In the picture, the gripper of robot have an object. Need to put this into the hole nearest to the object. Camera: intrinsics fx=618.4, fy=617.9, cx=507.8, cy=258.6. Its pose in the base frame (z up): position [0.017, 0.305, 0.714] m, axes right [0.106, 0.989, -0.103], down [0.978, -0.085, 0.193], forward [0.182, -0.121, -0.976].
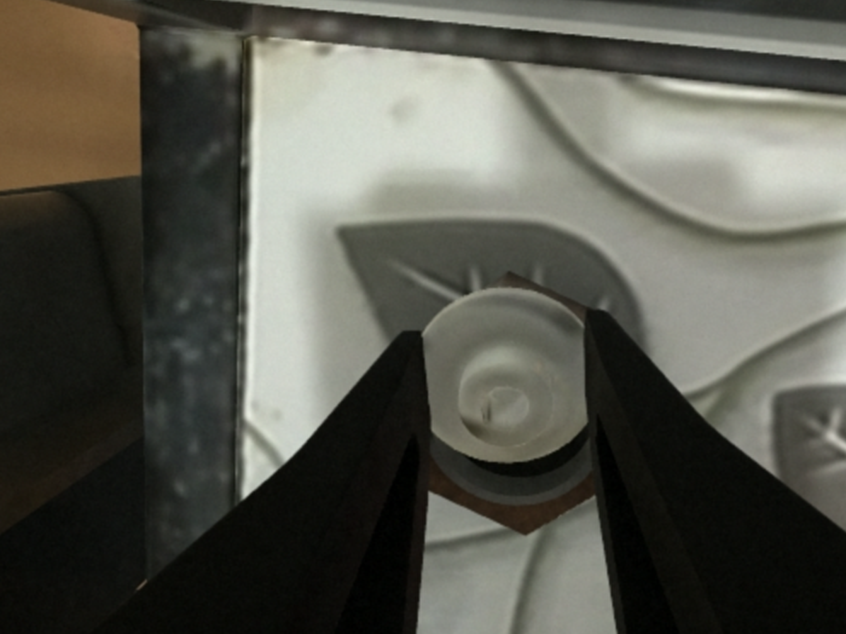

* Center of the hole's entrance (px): (512, 420)
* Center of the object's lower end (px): (506, 370)
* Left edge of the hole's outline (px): (431, 399)
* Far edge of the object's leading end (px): (486, 447)
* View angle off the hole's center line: 26 degrees
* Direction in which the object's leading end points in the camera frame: [0.01, -0.32, 0.95]
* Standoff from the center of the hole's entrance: 11.8 mm
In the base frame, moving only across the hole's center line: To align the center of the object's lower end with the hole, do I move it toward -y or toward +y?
-y
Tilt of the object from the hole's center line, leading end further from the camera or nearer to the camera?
Nearer
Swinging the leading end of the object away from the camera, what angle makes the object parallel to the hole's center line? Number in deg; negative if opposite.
6
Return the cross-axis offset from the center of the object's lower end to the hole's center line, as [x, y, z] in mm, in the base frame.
[14.2, -1.6, 0.0]
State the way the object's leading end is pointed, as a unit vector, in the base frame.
[-0.14, -0.08, -0.99]
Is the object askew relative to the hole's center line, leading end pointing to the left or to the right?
Left
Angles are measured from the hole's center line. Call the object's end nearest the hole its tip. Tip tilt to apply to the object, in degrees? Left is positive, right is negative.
-7°
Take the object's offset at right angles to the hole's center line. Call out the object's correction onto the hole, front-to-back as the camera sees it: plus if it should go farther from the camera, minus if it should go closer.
+13.9 mm
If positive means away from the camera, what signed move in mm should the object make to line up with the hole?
+13.9 mm
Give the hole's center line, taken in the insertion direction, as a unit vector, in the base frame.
[0.00, 0.00, -1.00]
